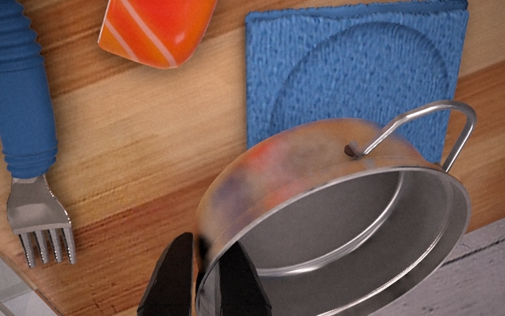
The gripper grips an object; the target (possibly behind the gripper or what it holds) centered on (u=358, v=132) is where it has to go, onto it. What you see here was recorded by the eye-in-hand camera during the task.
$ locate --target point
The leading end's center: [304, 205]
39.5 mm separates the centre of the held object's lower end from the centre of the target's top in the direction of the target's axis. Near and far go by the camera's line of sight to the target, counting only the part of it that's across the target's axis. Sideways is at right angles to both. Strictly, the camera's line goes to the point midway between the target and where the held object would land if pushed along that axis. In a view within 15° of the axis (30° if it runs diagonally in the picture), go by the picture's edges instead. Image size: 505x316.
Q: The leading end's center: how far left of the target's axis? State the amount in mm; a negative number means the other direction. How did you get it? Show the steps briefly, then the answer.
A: Leading end at [304, 205], target at [358, 132]
Gap along the axis ≈ 39.5 mm
Pushed straight on, it lands at [276, 155]
Its miss has a component of 79.1 px left
Scale that way ≈ 2.1 px/mm
Offset = 79.1 / 2.1 = 37.7 mm
Answer: 37.7

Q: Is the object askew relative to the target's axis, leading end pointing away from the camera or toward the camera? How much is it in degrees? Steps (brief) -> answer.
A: If it were straight, the object would be seen about 43° from end-on
It's seen about 55° from end-on
Its back end leans 55 - 43 = 12° away from the camera, so its leading end points toward the camera
Answer: 12° toward

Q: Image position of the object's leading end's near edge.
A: [244, 148]

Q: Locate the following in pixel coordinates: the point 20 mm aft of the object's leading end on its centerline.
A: [324, 246]

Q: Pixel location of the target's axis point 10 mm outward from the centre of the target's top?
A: [368, 142]
